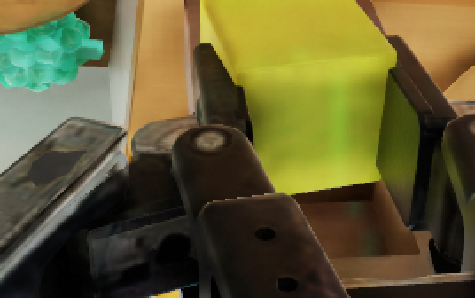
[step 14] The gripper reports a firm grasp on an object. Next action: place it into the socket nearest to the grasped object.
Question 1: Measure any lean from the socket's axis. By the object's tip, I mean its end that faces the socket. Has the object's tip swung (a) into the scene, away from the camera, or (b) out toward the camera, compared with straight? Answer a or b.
b
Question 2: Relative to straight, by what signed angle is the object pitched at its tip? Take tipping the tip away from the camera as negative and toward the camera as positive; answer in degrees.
+2°
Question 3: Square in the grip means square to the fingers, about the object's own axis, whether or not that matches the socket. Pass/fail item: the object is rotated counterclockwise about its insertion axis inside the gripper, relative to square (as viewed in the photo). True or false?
True
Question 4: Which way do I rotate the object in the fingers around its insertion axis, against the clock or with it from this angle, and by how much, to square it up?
With the clock, 9°
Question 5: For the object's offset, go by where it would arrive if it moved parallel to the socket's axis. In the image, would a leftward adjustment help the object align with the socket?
No
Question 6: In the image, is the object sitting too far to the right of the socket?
No
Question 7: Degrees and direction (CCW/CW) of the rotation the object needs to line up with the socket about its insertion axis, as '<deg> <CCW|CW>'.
9 CW
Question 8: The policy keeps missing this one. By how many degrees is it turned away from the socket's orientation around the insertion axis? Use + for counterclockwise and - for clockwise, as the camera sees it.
9°
